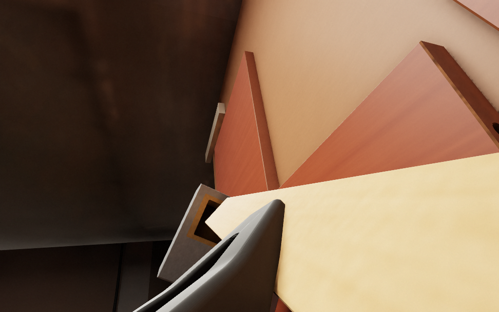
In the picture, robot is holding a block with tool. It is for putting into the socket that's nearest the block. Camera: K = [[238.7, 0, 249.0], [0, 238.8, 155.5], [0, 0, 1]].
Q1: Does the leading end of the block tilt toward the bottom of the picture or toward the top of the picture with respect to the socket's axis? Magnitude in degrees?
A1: 5° up
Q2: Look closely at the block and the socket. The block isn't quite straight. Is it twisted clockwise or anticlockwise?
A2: clockwise
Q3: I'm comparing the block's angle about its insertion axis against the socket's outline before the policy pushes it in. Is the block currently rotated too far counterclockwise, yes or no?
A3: No.
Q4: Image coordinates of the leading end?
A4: [232, 225]
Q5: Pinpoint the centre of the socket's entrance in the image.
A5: [224, 226]
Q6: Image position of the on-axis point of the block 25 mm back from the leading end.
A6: [239, 228]
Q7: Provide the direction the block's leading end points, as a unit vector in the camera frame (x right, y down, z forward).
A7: [-0.25, 0.19, 0.95]
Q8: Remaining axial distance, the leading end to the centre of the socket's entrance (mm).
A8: Can't tell exactly when looking along the axis: about 0 to 14 mm. A look from the side would help.
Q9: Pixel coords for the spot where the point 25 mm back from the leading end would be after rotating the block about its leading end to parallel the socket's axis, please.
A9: [240, 225]
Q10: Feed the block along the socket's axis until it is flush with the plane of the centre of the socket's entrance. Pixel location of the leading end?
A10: [231, 225]
